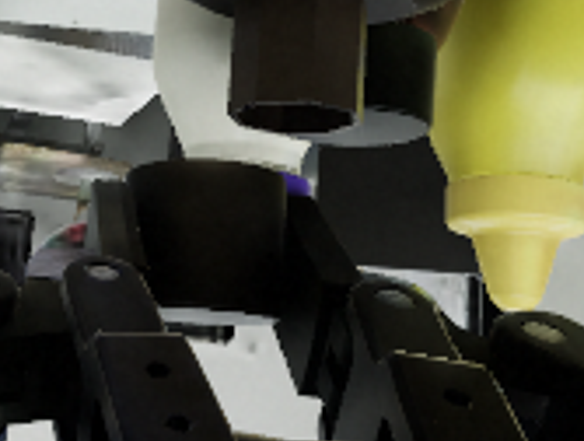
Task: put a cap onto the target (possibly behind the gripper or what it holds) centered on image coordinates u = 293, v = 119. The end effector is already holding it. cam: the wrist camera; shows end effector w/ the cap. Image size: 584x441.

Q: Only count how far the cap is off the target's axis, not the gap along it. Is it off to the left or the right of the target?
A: left

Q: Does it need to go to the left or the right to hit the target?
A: right

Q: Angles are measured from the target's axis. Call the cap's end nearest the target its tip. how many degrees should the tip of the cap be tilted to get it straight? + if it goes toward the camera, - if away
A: +3.0°

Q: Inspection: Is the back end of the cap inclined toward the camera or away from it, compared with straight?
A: The back end is inclined 3.0° toward the camera.

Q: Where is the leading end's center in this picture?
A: (203, 178)

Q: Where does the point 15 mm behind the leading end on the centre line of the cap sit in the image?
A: (200, 255)

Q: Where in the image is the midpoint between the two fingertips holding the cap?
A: (192, 232)

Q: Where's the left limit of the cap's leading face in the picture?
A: (124, 176)

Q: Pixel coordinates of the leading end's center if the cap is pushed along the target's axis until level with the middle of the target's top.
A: (208, 113)

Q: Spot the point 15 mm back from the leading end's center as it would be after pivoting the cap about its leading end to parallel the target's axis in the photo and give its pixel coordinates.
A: (197, 256)
